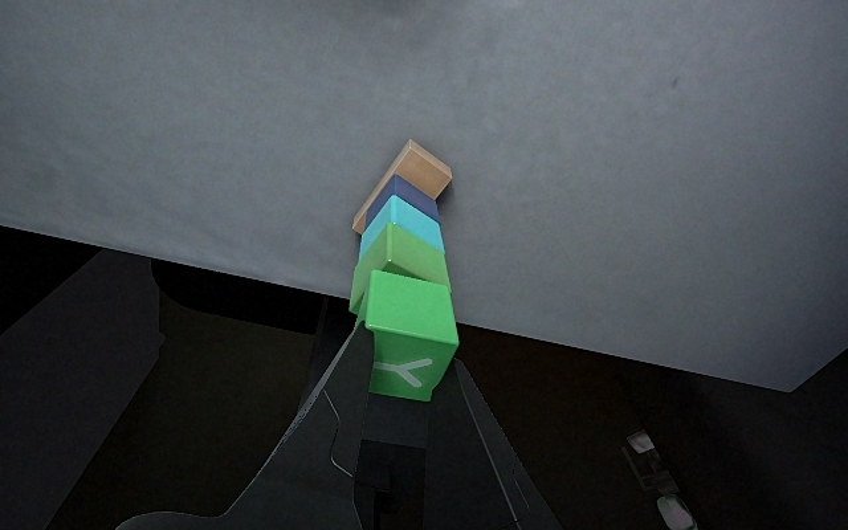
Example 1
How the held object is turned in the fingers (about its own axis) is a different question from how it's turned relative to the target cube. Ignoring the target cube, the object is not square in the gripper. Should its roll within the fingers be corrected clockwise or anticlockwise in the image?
Clockwise

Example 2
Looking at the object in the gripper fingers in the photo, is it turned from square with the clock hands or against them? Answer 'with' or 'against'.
against

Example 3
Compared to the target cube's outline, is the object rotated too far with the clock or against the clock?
against

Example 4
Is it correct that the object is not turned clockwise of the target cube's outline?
Yes
